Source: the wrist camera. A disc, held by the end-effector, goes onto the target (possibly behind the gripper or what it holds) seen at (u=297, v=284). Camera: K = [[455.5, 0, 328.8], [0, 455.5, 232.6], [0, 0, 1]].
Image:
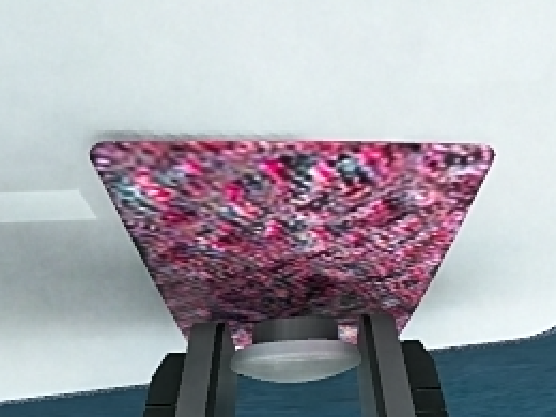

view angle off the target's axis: 63.2 degrees

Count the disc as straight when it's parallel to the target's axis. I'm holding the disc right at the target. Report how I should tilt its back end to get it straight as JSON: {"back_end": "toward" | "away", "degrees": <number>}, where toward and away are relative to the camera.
{"back_end": "toward", "degrees": 12.2}

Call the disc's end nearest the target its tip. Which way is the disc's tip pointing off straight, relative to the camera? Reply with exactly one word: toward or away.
toward
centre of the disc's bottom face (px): (295, 325)
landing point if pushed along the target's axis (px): (294, 308)
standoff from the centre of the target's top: 4.2 mm
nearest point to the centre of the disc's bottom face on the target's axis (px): (298, 302)
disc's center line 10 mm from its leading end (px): (296, 371)

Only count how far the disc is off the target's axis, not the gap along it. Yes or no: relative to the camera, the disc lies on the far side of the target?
Yes
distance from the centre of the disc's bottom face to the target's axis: 12.2 mm
